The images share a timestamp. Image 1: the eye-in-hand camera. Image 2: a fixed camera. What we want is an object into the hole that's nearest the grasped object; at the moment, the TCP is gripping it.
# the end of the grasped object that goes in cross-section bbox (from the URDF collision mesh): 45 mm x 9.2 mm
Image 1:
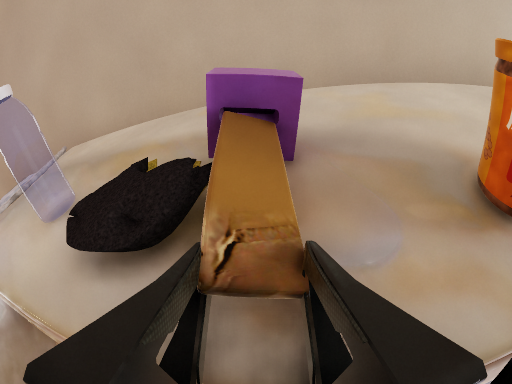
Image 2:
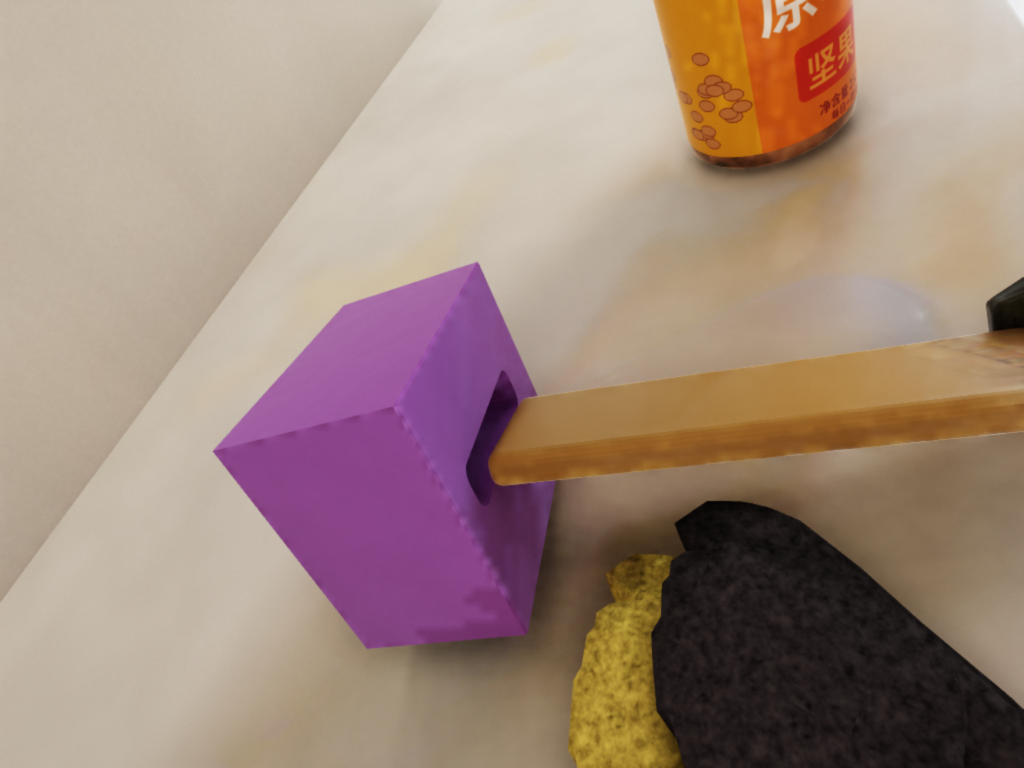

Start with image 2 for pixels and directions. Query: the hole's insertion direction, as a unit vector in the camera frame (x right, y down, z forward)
[-0.91, 0.22, 0.35]
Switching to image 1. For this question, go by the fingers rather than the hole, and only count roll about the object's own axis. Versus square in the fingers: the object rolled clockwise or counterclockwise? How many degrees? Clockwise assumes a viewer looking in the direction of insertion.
Clockwise, 17.4°
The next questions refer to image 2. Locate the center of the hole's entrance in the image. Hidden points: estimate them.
(495,432)
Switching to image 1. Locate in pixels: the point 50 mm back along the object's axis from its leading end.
(250,152)
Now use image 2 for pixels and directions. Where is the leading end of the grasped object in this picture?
(506,438)
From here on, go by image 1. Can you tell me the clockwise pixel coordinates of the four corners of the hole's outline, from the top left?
(219,107), (279,109), (278,125), (219,123)
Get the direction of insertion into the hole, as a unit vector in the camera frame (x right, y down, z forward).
[-0.02, -0.57, 0.82]
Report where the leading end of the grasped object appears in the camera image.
(249,120)
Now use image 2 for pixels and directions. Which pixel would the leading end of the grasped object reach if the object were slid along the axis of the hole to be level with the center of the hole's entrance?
(499,439)
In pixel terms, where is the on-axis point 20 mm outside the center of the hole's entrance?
(562,417)
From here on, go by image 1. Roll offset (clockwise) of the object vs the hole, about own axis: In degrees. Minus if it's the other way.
13.9
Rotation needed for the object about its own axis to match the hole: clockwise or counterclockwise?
Counterclockwise
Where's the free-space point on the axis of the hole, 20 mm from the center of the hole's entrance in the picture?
(248,123)
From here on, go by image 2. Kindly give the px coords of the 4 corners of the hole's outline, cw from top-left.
(502,365), (519,401), (485,513), (463,472)
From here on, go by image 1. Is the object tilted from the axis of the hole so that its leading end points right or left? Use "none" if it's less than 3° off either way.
none
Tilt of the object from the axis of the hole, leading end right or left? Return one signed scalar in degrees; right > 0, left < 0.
-2.0
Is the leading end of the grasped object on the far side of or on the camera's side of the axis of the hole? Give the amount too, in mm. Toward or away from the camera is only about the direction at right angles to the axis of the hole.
Far side, 3 mm
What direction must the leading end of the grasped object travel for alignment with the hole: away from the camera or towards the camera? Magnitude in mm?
Towards, 3 mm
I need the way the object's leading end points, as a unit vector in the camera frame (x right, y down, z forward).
[-0.04, -0.67, 0.74]
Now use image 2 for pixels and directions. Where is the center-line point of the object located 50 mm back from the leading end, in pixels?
(689,415)
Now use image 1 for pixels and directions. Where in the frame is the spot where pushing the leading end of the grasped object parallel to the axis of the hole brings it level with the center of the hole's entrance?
(249,119)
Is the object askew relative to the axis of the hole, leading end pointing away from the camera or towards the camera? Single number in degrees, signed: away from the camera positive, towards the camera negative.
-6.8
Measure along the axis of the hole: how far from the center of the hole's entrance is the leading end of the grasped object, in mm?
2 mm
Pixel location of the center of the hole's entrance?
(249,116)
